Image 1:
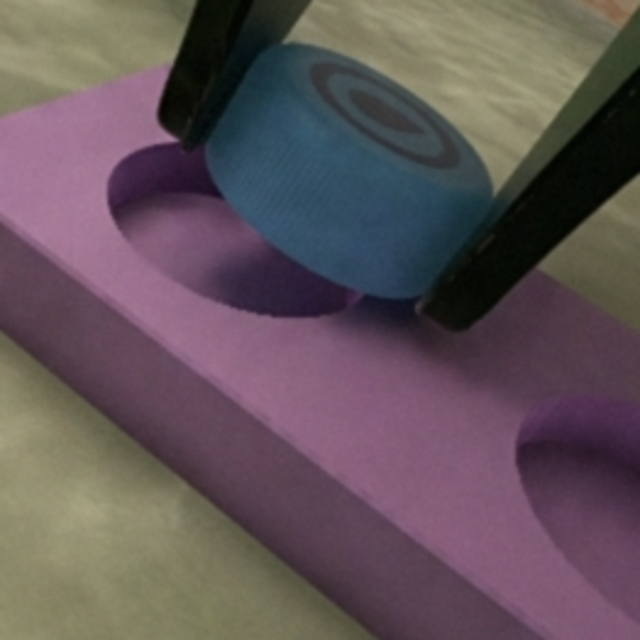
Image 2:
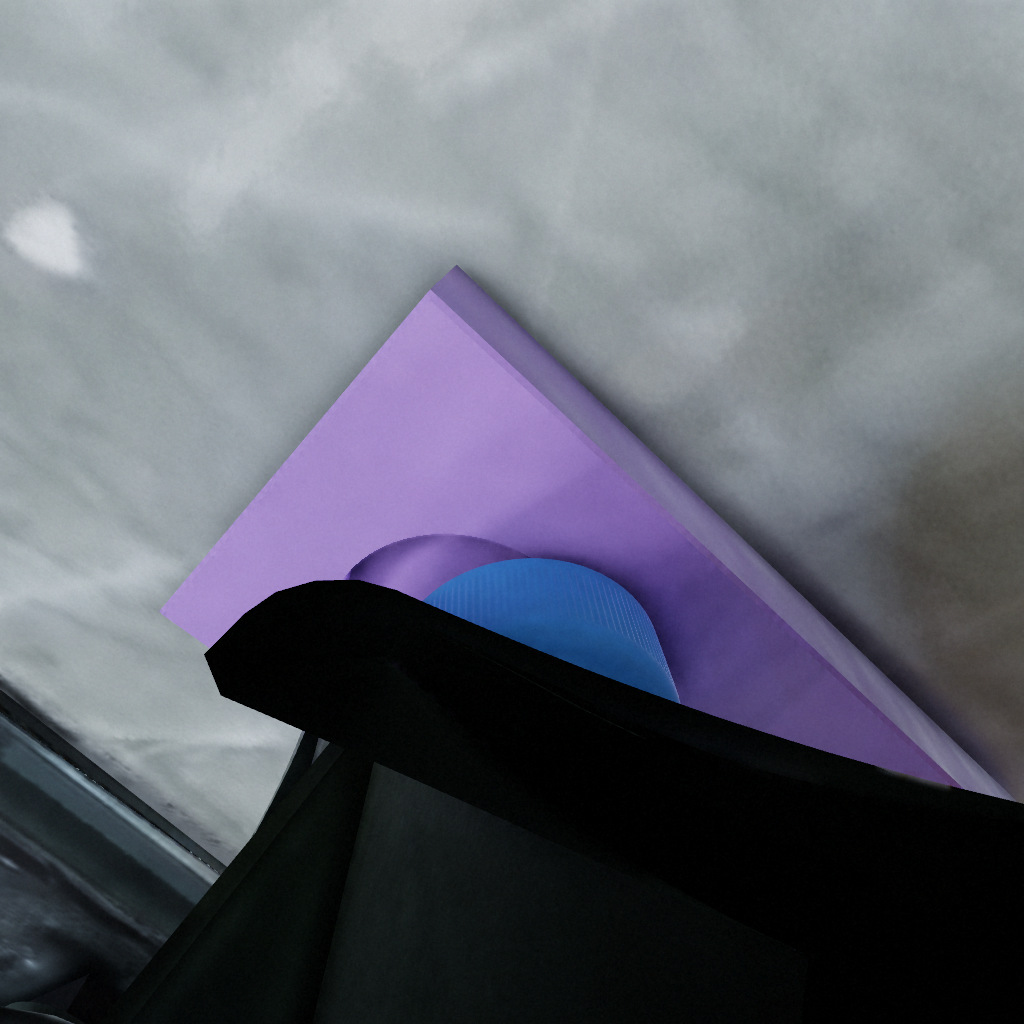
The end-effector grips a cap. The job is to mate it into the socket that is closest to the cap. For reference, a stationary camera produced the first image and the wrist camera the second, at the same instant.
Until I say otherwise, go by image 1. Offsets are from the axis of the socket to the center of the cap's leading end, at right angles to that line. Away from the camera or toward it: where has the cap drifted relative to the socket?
Away from it

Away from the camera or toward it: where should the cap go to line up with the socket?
Toward it

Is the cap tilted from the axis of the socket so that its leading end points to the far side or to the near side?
Near side

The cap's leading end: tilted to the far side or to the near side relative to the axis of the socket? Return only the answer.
Near side

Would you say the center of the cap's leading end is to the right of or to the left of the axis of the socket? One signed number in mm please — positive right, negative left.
8

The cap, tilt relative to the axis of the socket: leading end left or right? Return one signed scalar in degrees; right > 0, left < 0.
-8.5
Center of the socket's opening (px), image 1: (243, 221)
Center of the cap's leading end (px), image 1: (322, 206)
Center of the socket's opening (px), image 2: (459, 650)
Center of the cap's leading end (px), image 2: (526, 674)
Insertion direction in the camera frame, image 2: [0.12, -0.47, 0.87]
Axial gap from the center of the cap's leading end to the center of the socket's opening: 4 mm
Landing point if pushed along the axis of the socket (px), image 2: (530, 652)
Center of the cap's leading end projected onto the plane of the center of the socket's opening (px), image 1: (310, 232)

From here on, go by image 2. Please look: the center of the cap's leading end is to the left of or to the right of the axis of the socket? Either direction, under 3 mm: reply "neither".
Right

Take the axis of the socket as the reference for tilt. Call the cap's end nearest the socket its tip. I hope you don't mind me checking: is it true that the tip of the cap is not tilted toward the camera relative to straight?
Yes

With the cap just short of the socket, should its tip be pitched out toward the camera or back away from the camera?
Out toward the camera
